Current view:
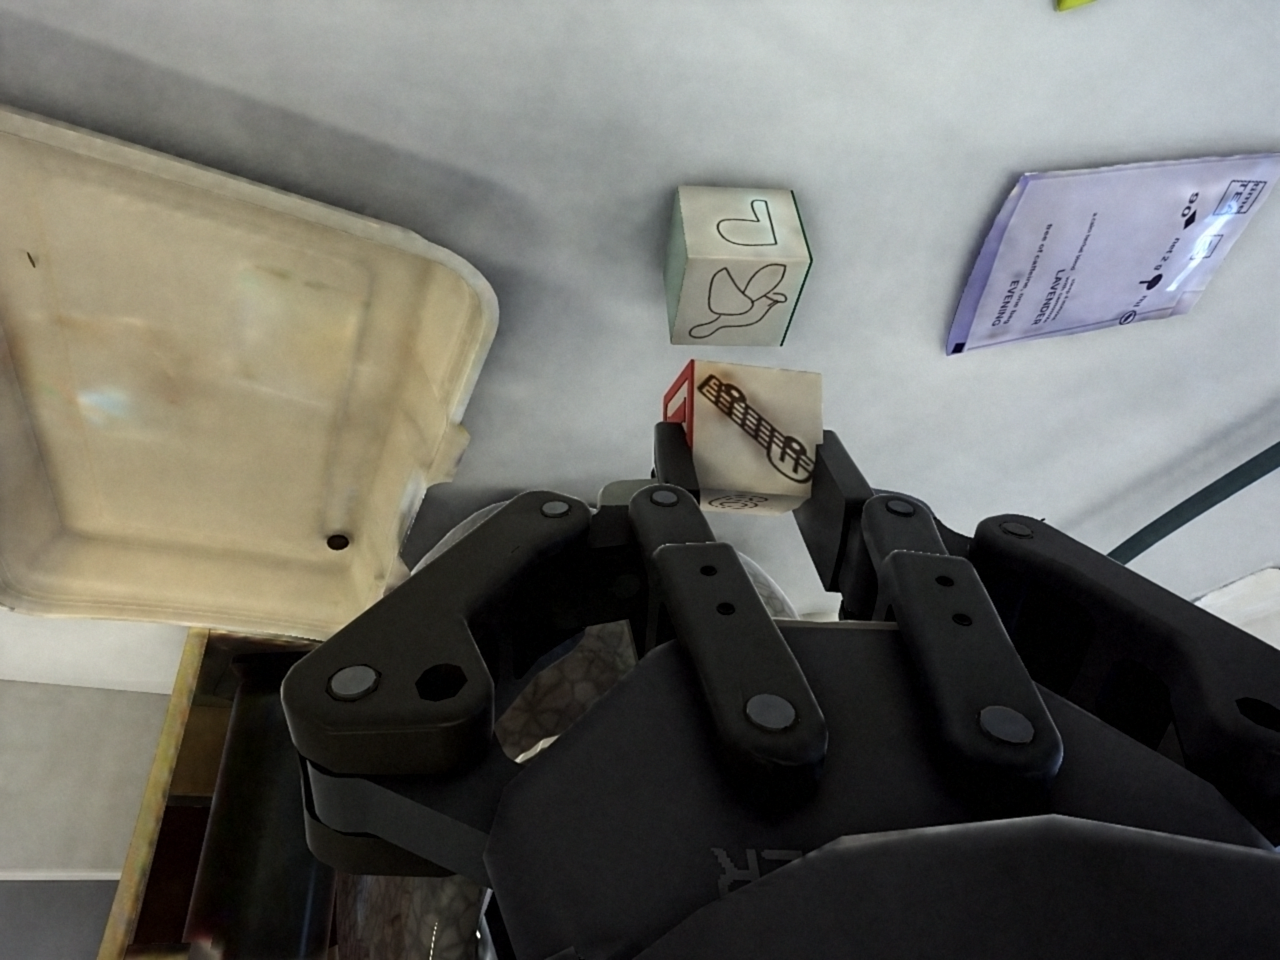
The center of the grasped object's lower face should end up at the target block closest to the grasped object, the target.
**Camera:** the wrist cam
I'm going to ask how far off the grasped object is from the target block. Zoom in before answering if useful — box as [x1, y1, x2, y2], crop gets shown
[590, 170, 940, 520]
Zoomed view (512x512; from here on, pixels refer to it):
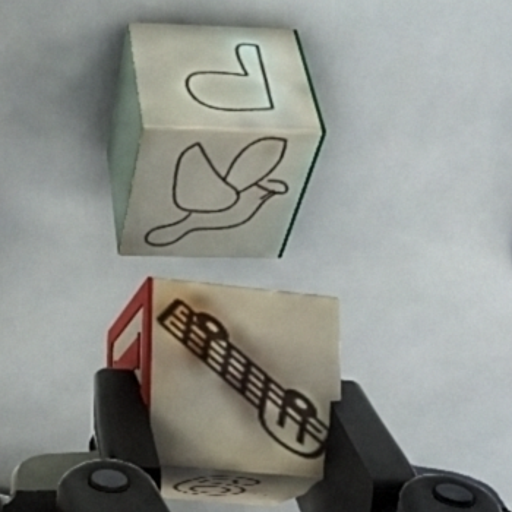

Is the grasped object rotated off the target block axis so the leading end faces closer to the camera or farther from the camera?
Closer

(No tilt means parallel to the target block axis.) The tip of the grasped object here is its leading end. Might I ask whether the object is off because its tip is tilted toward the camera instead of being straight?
Yes

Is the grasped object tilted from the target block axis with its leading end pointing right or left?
Right

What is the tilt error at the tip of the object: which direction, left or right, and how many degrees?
Right, 12.0°

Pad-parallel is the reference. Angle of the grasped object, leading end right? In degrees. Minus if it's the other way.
0.1

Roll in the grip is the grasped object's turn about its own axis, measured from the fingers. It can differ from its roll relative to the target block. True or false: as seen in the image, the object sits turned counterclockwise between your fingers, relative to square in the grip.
False

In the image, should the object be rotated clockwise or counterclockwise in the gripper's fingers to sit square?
counterclockwise

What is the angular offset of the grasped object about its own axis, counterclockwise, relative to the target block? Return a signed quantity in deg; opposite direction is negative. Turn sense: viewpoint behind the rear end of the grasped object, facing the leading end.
-4.0

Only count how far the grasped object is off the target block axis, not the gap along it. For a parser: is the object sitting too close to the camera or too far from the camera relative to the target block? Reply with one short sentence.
It is too far from the camera.
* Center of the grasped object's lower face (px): (216, 314)
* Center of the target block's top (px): (216, 198)
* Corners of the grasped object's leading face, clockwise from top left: (147, 274), (340, 296), (274, 347), (107, 331)
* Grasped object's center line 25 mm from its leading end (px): (213, 463)
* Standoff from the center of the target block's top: 24.5 mm
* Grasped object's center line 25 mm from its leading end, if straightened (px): (240, 437)
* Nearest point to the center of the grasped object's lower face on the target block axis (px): (238, 301)
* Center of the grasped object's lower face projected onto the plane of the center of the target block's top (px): (196, 212)
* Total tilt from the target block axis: 24.4°
